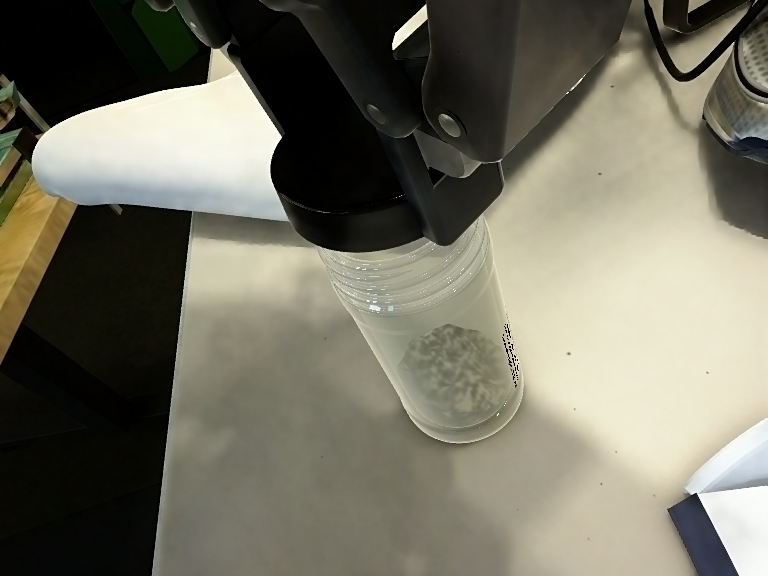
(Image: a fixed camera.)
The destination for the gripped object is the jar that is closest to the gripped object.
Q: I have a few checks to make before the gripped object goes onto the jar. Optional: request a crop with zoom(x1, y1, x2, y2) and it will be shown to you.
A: zoom(230, 40, 510, 320)
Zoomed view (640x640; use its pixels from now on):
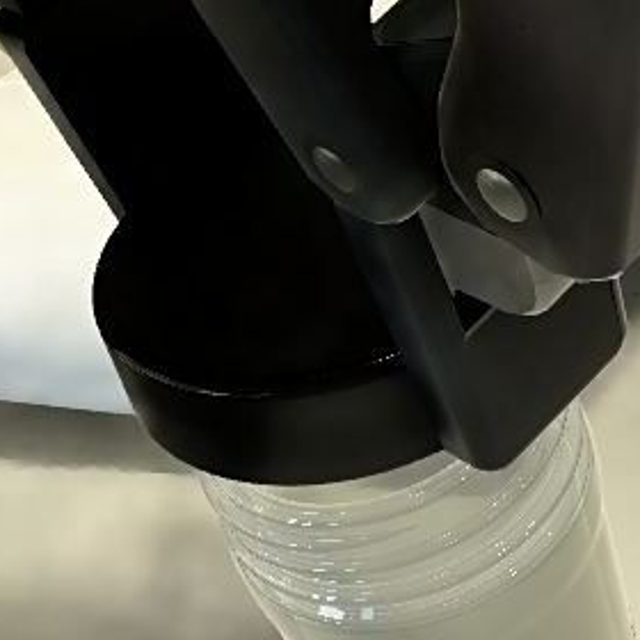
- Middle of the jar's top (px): (365, 380)
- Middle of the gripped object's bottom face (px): (340, 326)
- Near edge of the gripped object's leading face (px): (398, 470)
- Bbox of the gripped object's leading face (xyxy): [128, 194, 565, 487]
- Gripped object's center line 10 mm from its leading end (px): (320, 252)
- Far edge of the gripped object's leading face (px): (295, 212)
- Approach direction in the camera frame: [0.30, 0.61, 0.73]
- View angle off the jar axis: 50.4°
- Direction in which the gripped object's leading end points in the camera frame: [0.21, 0.64, 0.74]
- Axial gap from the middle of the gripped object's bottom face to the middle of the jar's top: 8.5 mm
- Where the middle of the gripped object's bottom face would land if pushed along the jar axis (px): (362, 380)

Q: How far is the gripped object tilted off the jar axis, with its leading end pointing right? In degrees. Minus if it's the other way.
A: -5.3
